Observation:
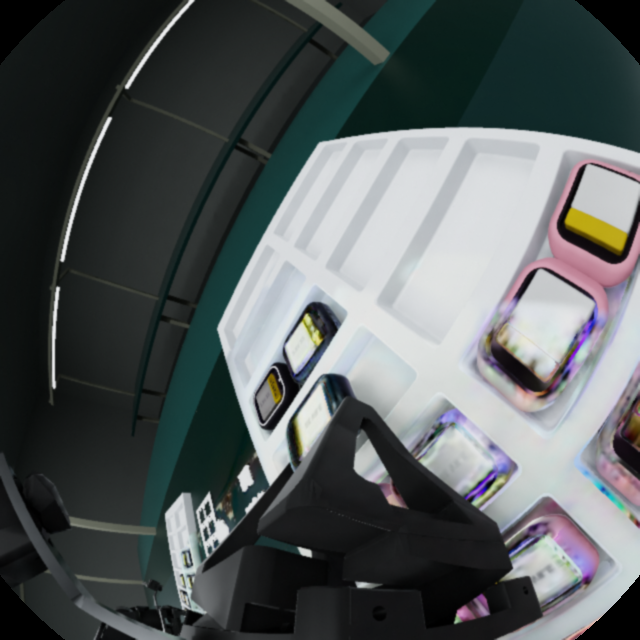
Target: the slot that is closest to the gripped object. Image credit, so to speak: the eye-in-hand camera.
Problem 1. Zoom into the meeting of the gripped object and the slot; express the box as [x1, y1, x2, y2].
[230, 290, 570, 630]
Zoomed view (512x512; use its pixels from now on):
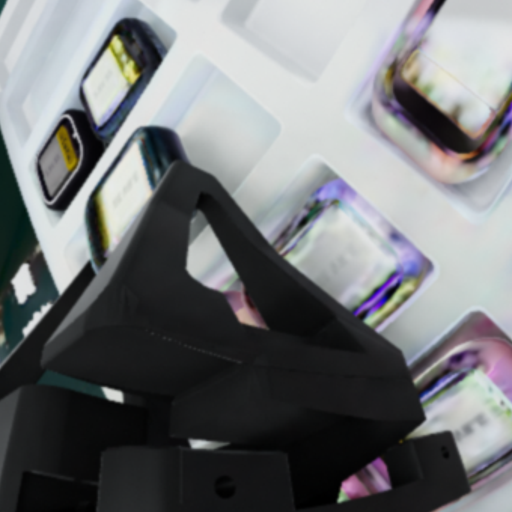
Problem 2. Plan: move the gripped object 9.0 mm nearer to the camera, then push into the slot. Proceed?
Not yet. That move goes the wrong way. Tilt the gripped object's tail end 11 deg toward the bottom of the picture and 9 deg nearer to the camera, pivoting on its leading end. Shift the gripped object 9.0 mm further from the camera. Then slide it straight in.
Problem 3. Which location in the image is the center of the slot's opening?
(145, 210)
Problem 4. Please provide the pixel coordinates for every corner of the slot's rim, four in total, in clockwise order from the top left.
(198, 44), (285, 129), (98, 339), (60, 250)
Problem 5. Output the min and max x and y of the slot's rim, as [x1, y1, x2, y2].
[60, 44, 285, 339]
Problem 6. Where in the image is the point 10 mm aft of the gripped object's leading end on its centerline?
(125, 203)
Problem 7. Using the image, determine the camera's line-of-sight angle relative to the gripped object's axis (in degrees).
58 deg
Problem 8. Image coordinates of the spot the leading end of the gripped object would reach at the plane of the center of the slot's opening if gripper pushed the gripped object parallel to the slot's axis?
(162, 209)
